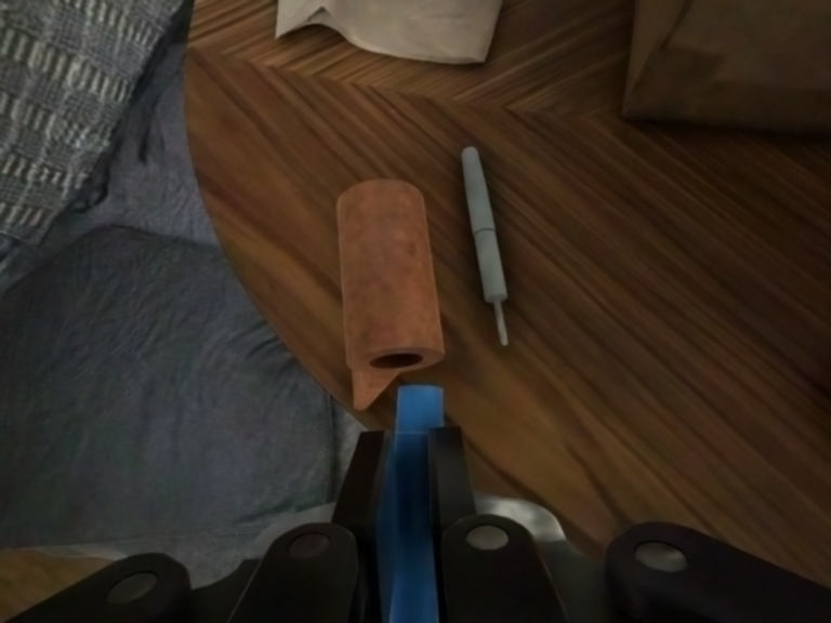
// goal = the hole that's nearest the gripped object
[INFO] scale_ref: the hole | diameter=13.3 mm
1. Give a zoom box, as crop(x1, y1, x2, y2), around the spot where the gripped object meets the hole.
crop(250, 230, 590, 570)
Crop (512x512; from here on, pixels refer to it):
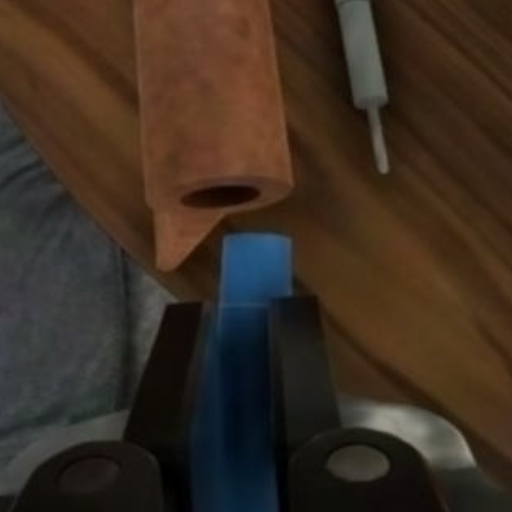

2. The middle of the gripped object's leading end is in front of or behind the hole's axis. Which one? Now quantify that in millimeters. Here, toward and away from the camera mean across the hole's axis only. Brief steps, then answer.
Leading end at [257, 237], hole at [220, 197]
Gap along the axis ≈ 7.8 mm
Pushed straight in, it lands at [251, 189]
Its miss has a component of 4.9 px toward the viewer
Scale that way ≈ 1.63 px/mm
Offset = 4.9 / 1.63 = 3.0 mm
So: 3.0 mm in front

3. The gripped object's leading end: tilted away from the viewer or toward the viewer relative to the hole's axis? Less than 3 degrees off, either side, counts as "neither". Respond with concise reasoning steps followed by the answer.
If it were straight, the gripped object would be seen about 79° from end-on
It's seen about 83° from end-on
Its tail end leans 83 - 79 = 4° away from the viewer, so its leading end points toward the viewer
So: Toward

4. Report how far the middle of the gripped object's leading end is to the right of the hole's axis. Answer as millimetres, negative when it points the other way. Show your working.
Leading end at [257, 237], hole at [220, 197]
Gap along the axis ≈ 7.8 mm
Pushed straight in, it lands at [251, 189]
Its miss has a component of 31.7 px to the right
Scale that way ≈ 6.27 px/mm
Offset = 31.7 / 6.27 = 5.1 mm
So: 5.1

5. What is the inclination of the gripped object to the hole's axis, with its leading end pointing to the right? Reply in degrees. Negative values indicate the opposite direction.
8

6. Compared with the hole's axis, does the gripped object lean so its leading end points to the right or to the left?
Right
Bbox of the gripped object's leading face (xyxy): [223, 233, 290, 241]
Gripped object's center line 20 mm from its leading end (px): [253, 374]
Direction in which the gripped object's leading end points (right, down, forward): [0.03, -0.96, 0.28]
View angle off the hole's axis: 75 degrees
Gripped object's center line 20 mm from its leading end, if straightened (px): [272, 373]
